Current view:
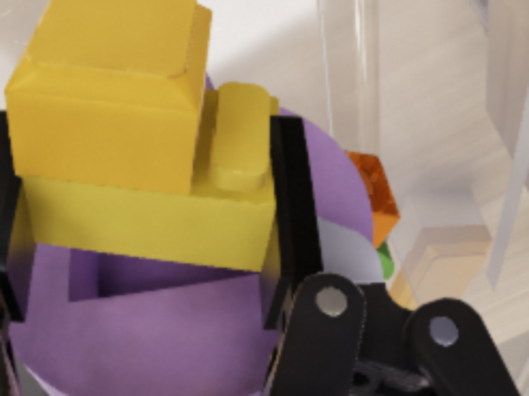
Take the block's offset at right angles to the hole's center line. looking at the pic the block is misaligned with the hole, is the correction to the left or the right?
to the right
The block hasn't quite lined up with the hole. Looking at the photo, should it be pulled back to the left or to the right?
It should be pulled back to the right.
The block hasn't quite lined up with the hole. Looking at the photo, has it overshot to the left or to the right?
It has overshot to the left.
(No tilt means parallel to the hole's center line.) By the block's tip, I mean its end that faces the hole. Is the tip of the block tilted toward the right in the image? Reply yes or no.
no
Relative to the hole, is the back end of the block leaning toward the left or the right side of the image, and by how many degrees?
Toward the right side, 15 degrees
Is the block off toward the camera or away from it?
toward
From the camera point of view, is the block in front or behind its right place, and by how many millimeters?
In front, 6 mm
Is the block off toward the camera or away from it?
toward
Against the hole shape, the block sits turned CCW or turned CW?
CW
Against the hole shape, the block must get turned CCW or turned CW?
CCW
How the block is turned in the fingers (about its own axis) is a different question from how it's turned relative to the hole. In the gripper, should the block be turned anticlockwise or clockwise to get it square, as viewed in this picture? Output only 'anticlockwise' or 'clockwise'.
anticlockwise
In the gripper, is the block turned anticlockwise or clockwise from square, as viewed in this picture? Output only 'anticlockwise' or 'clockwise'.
clockwise
